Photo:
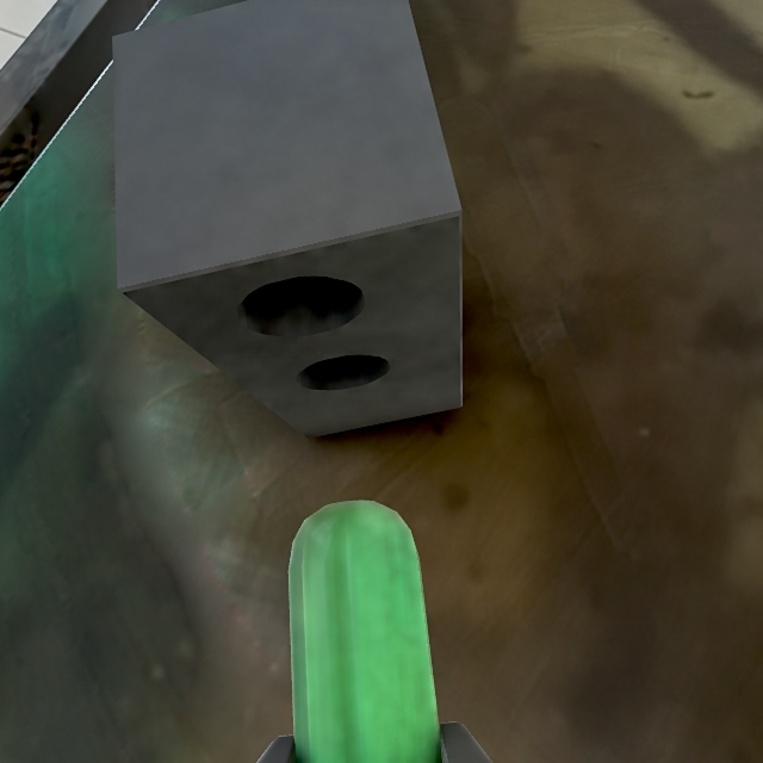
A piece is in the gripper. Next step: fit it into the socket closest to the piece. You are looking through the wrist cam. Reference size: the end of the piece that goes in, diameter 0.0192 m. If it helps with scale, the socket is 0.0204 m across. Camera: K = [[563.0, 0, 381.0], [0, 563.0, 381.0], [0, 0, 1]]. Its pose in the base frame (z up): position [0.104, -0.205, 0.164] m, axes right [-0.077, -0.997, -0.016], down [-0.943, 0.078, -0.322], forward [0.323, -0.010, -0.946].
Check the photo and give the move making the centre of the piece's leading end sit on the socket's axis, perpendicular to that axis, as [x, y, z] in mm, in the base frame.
[-0.2, 2.6, 6.2]
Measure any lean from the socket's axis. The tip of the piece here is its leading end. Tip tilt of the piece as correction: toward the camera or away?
As correction, the tip should be tilted 2° toward the camera.
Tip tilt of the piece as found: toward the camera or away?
As found, the tip is tilted 2° away from the camera.
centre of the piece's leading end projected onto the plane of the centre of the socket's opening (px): (322, 323)
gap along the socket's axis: 31.0 mm
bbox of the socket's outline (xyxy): [236, 276, 365, 337]
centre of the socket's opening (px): (302, 309)
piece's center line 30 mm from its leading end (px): (366, 725)
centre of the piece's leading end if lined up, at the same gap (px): (329, 500)
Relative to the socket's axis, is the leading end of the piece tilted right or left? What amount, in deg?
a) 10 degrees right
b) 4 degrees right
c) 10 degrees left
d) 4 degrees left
b
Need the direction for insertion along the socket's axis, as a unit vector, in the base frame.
[1.00, 0.09, 0.00]
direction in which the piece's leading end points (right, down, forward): [-0.10, -0.93, 0.37]
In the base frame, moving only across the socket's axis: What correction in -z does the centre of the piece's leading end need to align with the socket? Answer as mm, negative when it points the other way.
-6.2
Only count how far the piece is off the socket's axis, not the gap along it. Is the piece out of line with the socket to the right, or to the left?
right
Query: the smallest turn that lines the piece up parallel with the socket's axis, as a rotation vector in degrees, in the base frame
[0, -3, 4]
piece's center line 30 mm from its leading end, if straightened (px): (382, 720)
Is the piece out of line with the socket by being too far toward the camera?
No
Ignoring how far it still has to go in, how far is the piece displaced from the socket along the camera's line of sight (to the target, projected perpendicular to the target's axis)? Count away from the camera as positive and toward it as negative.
+6.0 mm
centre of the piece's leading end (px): (349, 502)
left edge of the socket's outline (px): (237, 317)
